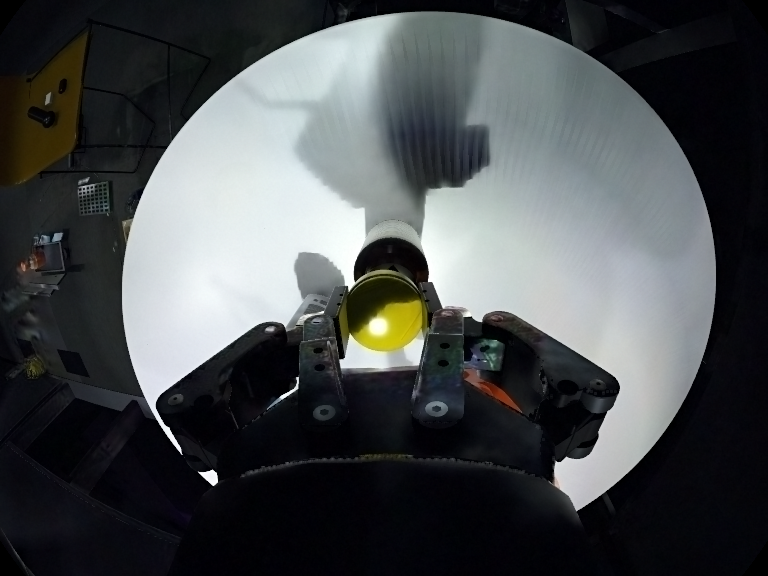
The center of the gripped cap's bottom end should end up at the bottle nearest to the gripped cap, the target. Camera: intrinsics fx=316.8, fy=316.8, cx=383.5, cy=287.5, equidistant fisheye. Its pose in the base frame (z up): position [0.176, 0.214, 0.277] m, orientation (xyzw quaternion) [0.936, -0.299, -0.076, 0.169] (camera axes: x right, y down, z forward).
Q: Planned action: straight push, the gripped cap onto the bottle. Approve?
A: Not yet. Tilt the gripped cap's back end 2° to the left and 5° further from the camera, pivoting on its leading end. Move the gripped cap 2.5 mm to the right and 2.5 mm nearer to the camera. Then guide it straight on.

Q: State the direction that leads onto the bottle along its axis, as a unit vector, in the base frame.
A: [0.00, 0.00, -1.00]

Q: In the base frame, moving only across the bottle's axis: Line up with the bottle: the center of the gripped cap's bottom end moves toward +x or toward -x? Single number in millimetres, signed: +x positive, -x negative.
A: 3.6

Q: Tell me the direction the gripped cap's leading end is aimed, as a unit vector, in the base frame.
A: [-0.09, -0.05, -0.99]

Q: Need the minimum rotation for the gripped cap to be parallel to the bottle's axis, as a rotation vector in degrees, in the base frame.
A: [3, -5, 0]

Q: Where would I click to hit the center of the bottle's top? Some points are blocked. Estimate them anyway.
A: (390, 289)

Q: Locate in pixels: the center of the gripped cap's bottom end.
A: (384, 306)

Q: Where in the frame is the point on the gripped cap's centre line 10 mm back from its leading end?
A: (384, 313)

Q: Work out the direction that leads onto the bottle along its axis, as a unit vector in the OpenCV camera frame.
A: [0.04, -0.36, 0.93]

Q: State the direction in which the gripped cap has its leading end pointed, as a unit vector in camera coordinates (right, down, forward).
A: [-0.01, -0.28, 0.96]

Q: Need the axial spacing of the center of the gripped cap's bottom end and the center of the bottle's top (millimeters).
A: 19.1

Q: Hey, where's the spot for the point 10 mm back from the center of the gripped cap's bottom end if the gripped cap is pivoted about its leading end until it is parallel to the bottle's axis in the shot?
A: (383, 314)

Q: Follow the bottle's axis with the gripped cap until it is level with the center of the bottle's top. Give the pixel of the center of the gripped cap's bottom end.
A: (385, 292)
